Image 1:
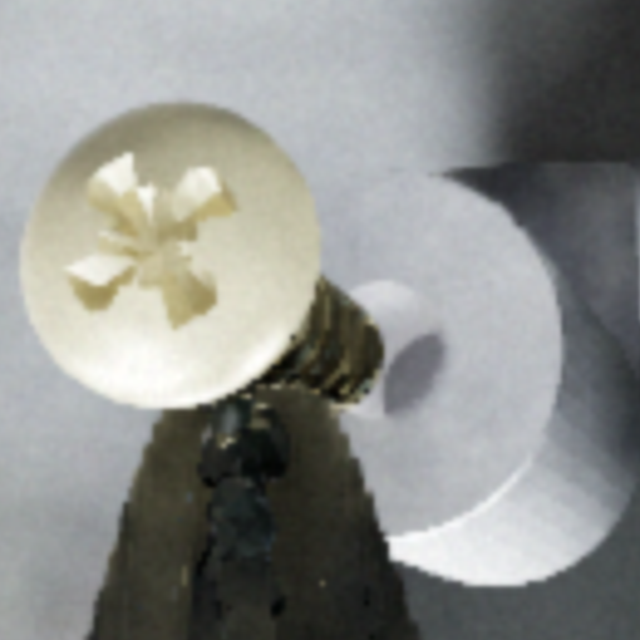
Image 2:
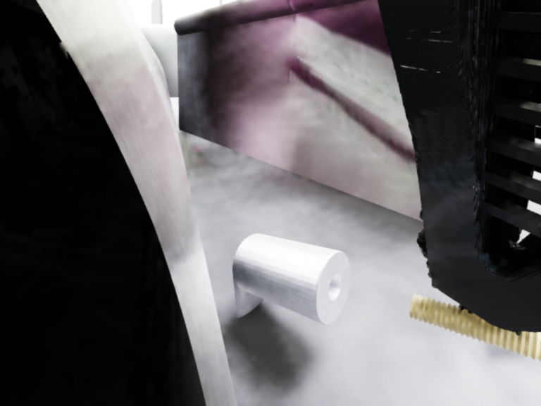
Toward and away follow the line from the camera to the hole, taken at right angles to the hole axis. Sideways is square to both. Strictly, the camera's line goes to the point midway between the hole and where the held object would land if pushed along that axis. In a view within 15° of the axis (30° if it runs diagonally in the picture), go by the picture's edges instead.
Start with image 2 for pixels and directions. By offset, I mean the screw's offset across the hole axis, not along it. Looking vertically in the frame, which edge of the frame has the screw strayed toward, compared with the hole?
The top edge

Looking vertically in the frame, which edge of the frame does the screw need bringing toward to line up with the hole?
The bottom edge

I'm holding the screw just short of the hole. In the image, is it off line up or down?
up

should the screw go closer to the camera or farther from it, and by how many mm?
farther from the camera, 4.8 mm

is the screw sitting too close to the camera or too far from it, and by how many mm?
too close to the camera, 4.8 mm
